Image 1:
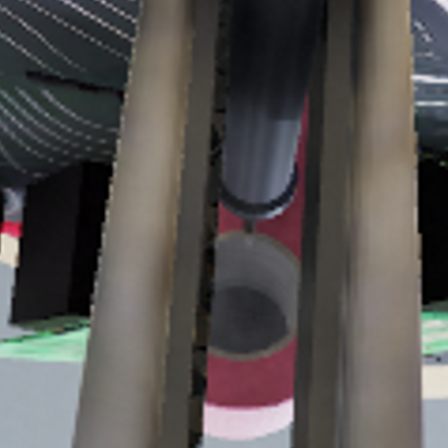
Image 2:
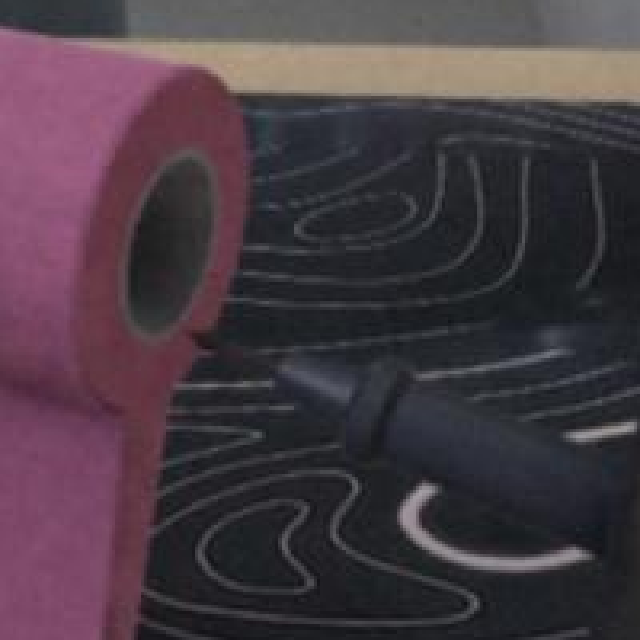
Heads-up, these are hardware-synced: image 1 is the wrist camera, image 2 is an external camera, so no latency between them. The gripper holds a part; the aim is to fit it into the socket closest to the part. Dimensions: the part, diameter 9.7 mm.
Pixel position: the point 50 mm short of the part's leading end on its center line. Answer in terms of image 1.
[269, 56]

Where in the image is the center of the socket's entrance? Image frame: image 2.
[172, 248]

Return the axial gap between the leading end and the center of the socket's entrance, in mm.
1 mm

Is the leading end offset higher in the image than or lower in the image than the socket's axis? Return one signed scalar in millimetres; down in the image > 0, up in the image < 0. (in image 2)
7

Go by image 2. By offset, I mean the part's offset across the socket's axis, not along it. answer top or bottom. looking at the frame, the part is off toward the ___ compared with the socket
bottom

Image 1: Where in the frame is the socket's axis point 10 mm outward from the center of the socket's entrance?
[242, 281]

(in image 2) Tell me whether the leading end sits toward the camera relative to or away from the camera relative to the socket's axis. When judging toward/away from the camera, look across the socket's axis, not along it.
away

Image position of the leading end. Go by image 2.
[186, 331]

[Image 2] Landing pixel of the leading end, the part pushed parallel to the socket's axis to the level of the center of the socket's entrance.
[173, 327]

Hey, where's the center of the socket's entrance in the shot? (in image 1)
[241, 295]

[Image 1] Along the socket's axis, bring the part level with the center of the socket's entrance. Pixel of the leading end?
[248, 234]

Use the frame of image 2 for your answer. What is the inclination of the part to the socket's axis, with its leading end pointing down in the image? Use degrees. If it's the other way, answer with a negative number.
-6

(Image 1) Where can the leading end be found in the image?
[248, 232]

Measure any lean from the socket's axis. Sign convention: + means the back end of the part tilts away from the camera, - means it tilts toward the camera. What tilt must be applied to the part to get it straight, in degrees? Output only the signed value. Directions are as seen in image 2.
-4

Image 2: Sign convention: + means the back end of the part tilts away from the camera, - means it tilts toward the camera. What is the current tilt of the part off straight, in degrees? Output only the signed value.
+4

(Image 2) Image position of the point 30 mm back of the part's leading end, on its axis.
[499, 462]

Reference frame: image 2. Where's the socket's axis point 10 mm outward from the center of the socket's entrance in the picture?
[277, 275]
